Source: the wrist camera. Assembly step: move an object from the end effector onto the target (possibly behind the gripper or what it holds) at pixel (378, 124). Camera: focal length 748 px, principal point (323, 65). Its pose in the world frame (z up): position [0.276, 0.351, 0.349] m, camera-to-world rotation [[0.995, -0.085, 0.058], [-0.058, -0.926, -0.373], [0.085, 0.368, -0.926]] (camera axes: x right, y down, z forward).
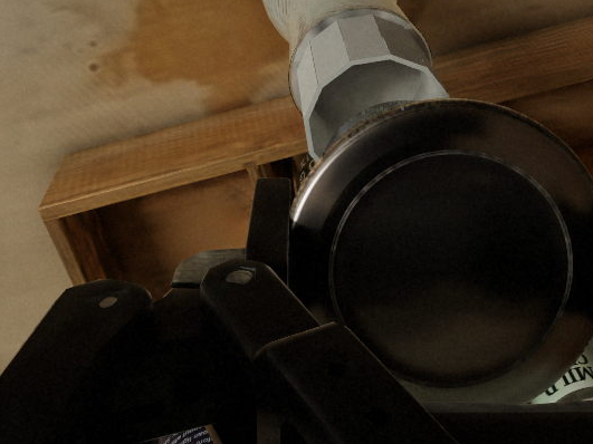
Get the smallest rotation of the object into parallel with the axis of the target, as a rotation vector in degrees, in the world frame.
[16, 1, 0]
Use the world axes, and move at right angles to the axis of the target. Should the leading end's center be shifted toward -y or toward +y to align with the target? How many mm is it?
+y, 13.9 mm
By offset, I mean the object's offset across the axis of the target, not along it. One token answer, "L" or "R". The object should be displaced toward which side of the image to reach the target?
L
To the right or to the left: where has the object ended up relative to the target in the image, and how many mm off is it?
To the right, 0.7 mm
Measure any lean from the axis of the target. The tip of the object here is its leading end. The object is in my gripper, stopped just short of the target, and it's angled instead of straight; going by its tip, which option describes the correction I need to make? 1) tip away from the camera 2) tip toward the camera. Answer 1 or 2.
2
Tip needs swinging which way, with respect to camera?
Toward the camera.
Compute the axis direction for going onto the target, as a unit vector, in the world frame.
[0.00, 0.00, -1.00]
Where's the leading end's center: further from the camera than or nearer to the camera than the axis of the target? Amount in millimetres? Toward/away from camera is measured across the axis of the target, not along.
further, 14.6 mm
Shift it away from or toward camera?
Toward
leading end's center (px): (403, 186)
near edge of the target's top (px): (355, 59)
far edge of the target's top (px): (400, 185)
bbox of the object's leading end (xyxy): [315, 99, 489, 271]
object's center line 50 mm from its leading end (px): (439, 249)
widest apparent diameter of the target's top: 150 px
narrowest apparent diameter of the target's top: 132 px
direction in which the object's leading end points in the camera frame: [-0.04, -0.10, 0.99]
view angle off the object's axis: 16.9°
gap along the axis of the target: 10.6 mm
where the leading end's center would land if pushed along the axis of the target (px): (396, 167)
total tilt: 16.3°
